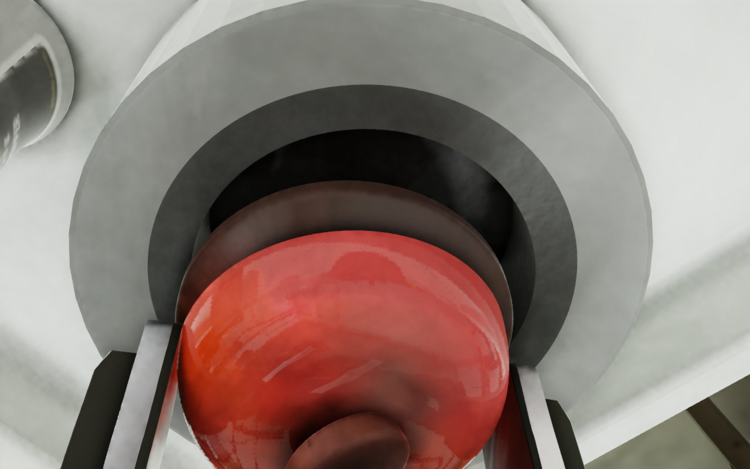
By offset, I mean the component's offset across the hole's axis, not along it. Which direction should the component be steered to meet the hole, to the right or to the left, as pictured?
It should be steered to the right.
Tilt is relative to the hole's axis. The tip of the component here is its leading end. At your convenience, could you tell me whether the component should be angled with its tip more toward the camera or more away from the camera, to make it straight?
Away
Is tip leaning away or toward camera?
toward
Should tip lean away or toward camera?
away
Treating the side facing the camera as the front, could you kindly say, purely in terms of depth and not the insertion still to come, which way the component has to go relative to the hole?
Toward the front
